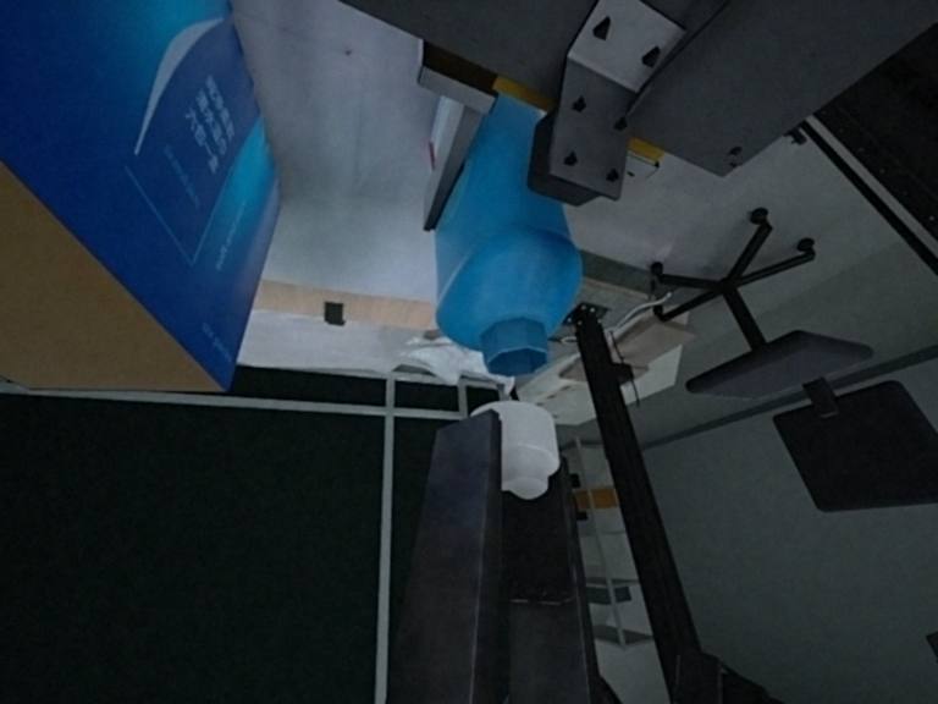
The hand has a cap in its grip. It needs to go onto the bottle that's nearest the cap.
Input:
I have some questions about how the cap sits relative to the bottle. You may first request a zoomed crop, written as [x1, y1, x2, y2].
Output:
[400, 330, 640, 570]
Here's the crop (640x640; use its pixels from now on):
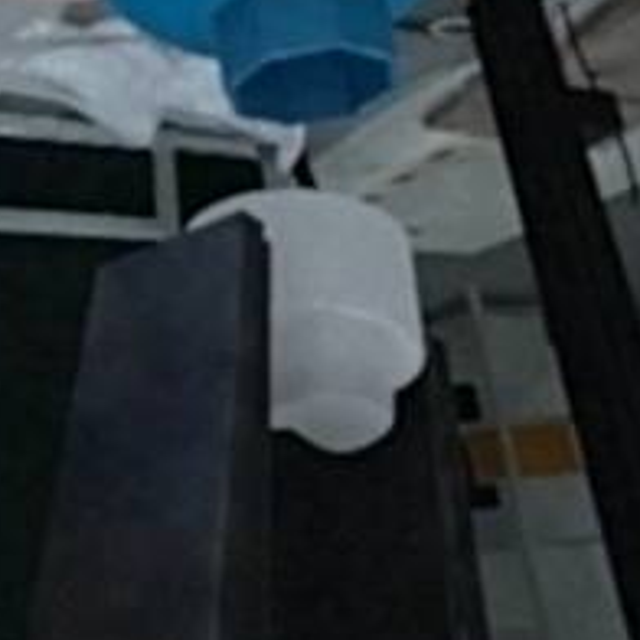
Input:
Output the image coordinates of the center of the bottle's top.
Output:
(312, 88)
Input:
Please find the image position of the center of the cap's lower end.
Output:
(294, 251)
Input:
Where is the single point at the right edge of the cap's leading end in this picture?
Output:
(409, 247)
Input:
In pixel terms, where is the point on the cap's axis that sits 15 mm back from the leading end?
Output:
(295, 354)
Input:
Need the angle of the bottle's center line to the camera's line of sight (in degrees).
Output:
64
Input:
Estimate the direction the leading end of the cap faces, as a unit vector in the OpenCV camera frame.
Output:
[0.07, -0.76, 0.65]
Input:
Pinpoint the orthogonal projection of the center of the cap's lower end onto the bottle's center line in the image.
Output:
(335, 229)
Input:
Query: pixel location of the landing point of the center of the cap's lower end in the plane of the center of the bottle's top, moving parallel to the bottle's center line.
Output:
(276, 116)
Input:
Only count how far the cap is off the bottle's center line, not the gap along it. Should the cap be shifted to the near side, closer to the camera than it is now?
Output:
Yes
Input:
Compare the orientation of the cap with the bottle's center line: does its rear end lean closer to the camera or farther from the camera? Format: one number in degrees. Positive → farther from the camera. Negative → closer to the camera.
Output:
-13
